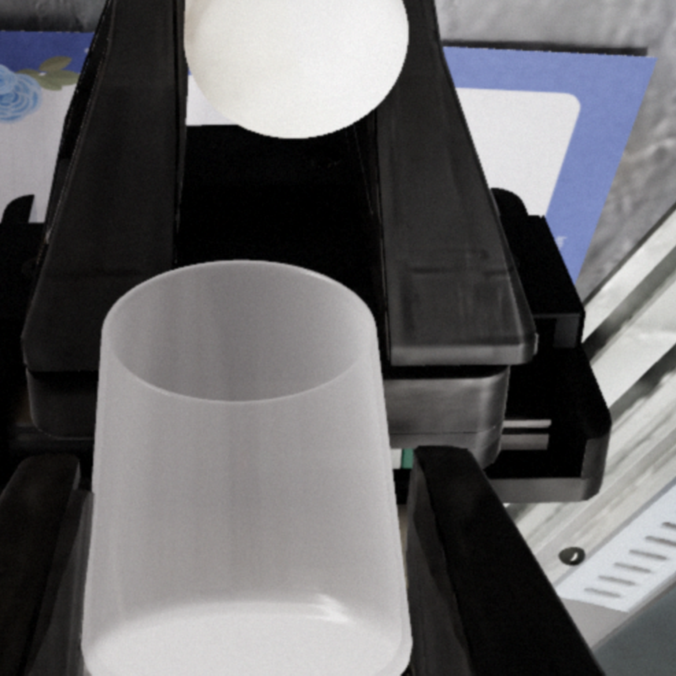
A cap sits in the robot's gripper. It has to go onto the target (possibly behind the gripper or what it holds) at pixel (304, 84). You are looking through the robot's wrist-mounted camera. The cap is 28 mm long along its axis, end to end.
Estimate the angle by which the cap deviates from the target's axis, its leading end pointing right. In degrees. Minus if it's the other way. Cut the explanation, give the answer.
+1
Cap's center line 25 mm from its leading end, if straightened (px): (248,611)
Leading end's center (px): (238,337)
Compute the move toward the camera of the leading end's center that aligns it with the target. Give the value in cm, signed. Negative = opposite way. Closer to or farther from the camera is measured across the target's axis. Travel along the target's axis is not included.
+1.21
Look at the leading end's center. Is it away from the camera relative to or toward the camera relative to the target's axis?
Away
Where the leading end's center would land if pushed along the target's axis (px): (232,174)
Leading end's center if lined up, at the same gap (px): (322,244)
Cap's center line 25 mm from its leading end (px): (245,628)
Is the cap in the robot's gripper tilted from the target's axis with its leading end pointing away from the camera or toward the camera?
Toward
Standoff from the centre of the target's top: 2.11 cm
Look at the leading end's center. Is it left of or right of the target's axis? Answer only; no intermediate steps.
Left
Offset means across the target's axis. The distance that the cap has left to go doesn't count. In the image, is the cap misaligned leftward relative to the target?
Yes
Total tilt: 7°
